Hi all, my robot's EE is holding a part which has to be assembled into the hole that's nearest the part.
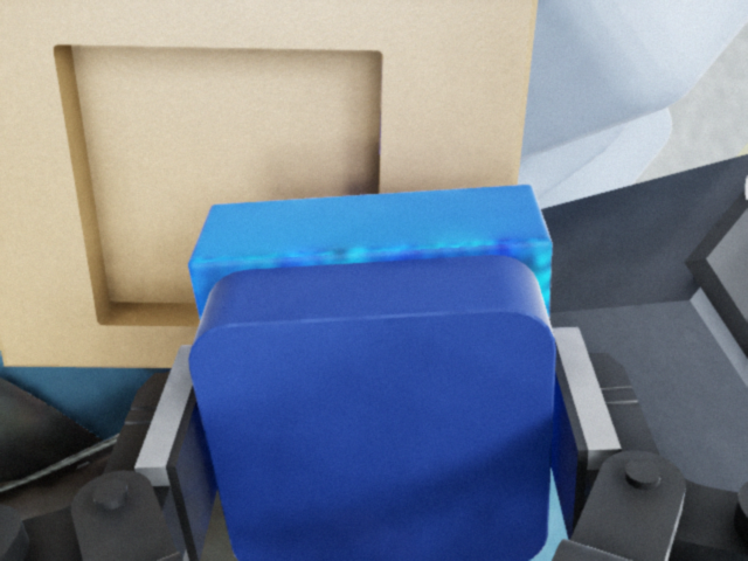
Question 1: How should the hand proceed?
Swing the part's tail end 2.3° nearer to the camera, pivoting on its leading end. Turn it 5.5° clockwise, as seen from its tail end. Shift the part 37.2 mm to the left and 13.7 mm nearer to the camera. Then slide it straight in.
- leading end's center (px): (381, 326)
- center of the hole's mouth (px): (228, 199)
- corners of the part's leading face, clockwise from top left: (209, 202), (532, 181), (527, 431), (257, 444)
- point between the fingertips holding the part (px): (380, 377)
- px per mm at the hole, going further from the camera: 4.0
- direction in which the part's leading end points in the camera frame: [0.01, -0.52, 0.86]
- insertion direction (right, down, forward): [-0.01, -0.49, 0.87]
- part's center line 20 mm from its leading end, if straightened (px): (383, 380)
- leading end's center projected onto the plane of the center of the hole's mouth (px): (379, 274)
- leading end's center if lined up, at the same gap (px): (212, 245)
